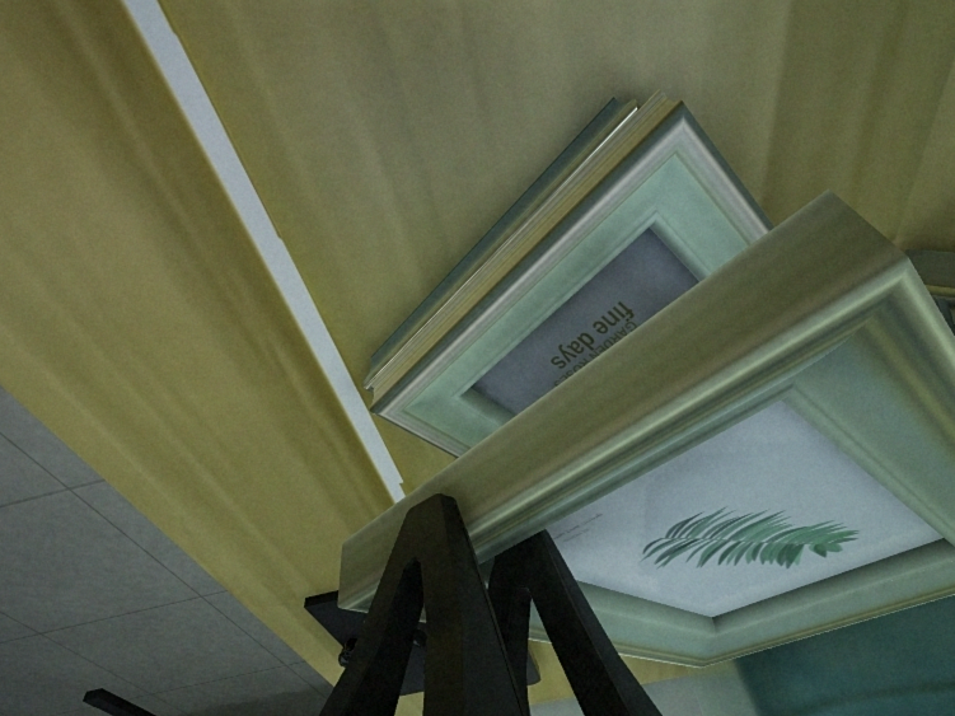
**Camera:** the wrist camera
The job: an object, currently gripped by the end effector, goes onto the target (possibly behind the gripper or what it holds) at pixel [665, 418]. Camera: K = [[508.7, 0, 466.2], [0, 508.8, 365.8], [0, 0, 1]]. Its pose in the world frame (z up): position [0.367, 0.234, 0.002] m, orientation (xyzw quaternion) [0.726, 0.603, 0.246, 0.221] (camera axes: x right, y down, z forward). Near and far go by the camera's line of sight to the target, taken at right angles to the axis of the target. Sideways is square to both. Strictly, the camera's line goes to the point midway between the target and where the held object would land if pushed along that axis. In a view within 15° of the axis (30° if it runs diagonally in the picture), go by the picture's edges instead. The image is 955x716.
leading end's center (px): (717, 520)
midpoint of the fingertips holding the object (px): (480, 517)
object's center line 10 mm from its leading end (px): (731, 550)
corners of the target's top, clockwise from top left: (372, 415), (687, 109), (916, 420), (654, 566)
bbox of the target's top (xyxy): [372, 109, 916, 566]
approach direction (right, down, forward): [-0.09, -0.62, 0.78]
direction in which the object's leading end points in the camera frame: [-0.09, -0.73, 0.68]
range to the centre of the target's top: 22.6 cm
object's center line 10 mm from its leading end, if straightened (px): (733, 548)
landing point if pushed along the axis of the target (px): (657, 411)
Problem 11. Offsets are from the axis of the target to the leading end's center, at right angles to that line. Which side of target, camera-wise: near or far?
Near.
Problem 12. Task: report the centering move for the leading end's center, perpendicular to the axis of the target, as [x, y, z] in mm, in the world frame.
[4.7, 3.8, 0.0]
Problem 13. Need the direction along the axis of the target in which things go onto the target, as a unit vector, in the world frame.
[0.00, 0.00, -1.00]
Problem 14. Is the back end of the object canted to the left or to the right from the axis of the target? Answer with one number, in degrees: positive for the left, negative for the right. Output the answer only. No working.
5
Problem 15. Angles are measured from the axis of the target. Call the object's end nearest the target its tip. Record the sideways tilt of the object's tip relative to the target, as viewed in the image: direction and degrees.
Right, 5°
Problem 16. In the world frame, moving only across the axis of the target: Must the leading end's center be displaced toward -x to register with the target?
no
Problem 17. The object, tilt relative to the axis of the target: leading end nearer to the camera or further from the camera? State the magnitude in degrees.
7 degrees nearer
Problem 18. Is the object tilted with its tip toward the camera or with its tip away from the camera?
It's tilted 7° with its tip toward the camera.
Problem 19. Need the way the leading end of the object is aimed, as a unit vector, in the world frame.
[-0.15, 0.02, -0.99]
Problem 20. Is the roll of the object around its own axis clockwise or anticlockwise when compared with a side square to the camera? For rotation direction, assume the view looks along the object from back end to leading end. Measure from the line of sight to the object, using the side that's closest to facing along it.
anticlockwise
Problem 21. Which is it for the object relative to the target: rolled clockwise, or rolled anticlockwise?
anticlockwise
